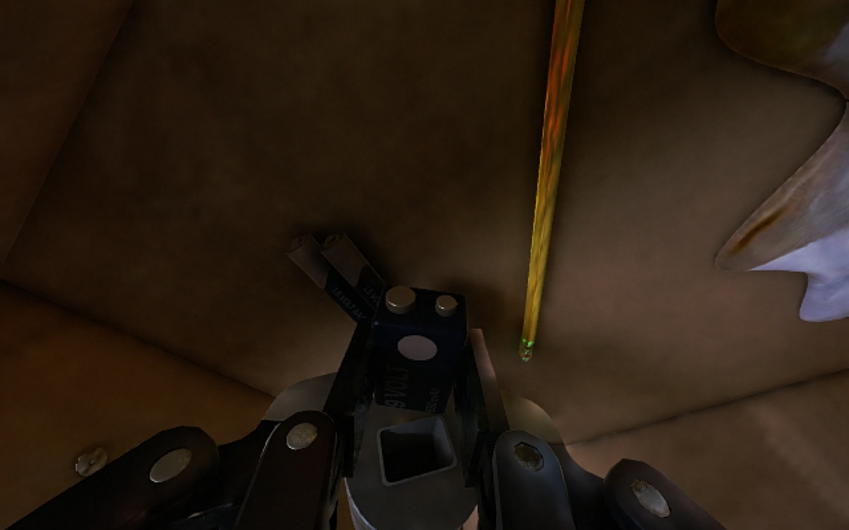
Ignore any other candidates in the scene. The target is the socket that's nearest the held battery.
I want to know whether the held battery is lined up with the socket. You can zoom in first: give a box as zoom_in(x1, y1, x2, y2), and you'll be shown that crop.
zoom_in(270, 180, 570, 480)
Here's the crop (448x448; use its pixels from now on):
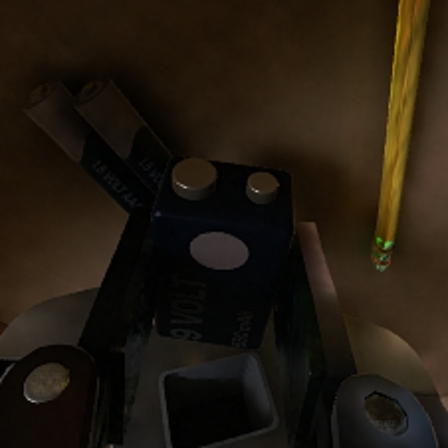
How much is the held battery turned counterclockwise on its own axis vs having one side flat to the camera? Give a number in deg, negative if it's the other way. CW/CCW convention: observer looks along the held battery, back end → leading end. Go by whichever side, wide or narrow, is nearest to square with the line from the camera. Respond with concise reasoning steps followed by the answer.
Across its leading end, its midline runs from [161, 305] to [262, 320]
Square to the camera, that would run from [161, 306] to [262, 319]
So it's rolled about 1° clockwise
Answer: -1
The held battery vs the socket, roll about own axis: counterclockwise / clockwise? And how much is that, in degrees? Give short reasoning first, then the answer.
Across its leading end, its midline runs from [161, 305] to [262, 320]
Matched to the socket, that would run from [160, 323] to [259, 302]
So it's rolled about 21° clockwise
Answer: Clockwise, 21°
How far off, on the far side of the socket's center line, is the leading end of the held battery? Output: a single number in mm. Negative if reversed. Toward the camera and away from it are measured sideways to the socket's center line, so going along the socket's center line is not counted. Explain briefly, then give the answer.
Leading end at [211, 312], socket at [217, 399]
Gap along the axis ≈ 29.6 mm
Pushed straight in, it lands at [203, 365]
Its miss has a component of 30.5 px away from the camera
Scale that way ≈ 3.76 px/mm
Offset = 30.5 / 3.76 = 8.1 mm
Answer: +8.1
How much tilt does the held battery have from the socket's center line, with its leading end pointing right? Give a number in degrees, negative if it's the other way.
+1
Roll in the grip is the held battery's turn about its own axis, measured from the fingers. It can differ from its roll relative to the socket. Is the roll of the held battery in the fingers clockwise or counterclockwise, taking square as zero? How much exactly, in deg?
Clockwise, 4°
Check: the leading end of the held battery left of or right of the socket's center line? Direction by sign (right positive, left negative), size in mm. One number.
-5.7
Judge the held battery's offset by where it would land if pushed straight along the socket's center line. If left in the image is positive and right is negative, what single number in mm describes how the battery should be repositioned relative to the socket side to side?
-5.7 mm
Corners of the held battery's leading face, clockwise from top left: [168, 276], [263, 290], [261, 354], [153, 338]
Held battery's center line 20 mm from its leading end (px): [217, 266]
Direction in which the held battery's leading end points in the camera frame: [-0.09, 0.79, 0.60]
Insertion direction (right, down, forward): [-0.11, 0.79, 0.60]
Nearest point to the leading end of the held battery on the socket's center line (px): [228, 350]
